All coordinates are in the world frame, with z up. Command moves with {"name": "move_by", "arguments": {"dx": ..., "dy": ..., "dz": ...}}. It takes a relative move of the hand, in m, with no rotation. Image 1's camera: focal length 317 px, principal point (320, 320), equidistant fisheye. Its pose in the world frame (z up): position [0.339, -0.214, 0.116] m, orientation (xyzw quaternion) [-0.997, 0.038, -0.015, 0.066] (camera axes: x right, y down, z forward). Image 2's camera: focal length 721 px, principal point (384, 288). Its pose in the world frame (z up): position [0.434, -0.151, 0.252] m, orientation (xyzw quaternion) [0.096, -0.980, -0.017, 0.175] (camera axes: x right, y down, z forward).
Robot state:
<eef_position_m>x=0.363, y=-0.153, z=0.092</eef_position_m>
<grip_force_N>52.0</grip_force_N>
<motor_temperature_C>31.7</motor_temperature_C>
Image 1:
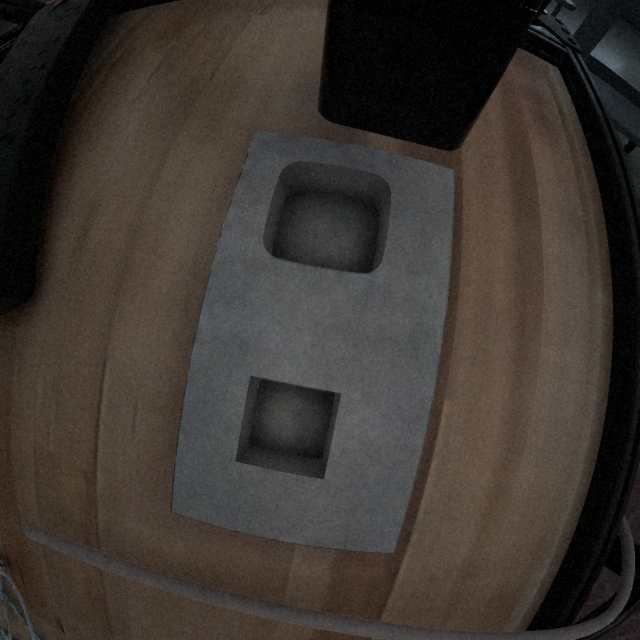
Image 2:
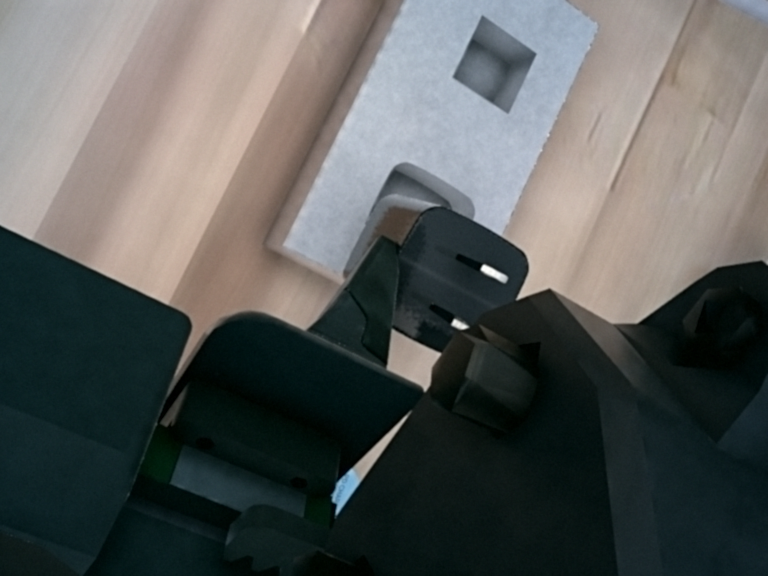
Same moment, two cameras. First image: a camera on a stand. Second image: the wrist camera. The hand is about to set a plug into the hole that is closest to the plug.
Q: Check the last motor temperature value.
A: 31.7 C
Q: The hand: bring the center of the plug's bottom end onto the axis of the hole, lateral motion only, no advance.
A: {"name": "move_by", "arguments": {"dx": -0.014, "dy": -0.014, "dz": 0.000}}
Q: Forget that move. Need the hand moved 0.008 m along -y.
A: {"name": "move_by", "arguments": {"dx": 0.000, "dy": -0.008, "dz": 0.000}}
